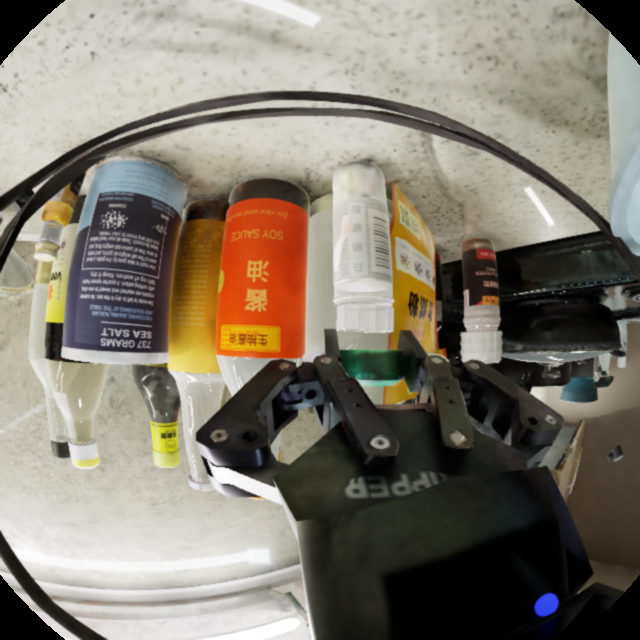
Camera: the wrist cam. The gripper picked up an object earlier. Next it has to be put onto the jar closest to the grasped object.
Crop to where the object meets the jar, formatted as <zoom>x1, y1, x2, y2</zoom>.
<zoom>320, 300, 440, 420</zoom>
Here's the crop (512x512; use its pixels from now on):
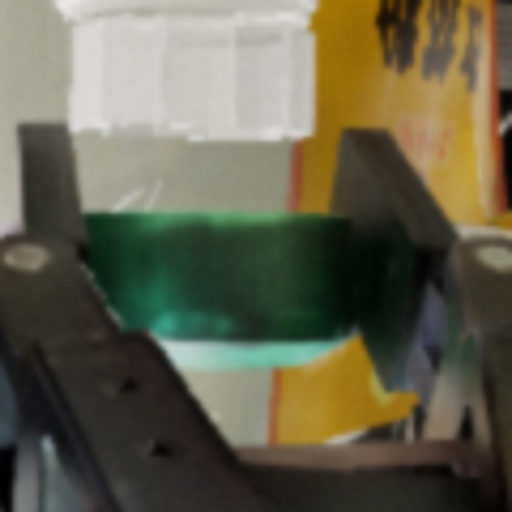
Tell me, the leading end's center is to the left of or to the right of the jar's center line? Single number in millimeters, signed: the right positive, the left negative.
+2.8
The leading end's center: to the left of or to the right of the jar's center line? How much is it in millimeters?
2.8 mm right
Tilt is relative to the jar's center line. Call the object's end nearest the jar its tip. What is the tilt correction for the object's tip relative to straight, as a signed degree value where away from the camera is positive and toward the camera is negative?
-3°
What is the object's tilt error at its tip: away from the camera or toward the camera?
The tip is off by 3° away from the camera.
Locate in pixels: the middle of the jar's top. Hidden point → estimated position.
[189, 133]
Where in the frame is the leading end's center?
[206, 216]
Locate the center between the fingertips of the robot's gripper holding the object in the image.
[199, 180]
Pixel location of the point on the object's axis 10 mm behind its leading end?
[205, 289]
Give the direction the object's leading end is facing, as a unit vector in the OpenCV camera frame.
[0.03, -0.99, 0.14]
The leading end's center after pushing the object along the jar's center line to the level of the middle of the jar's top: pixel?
[208, 130]
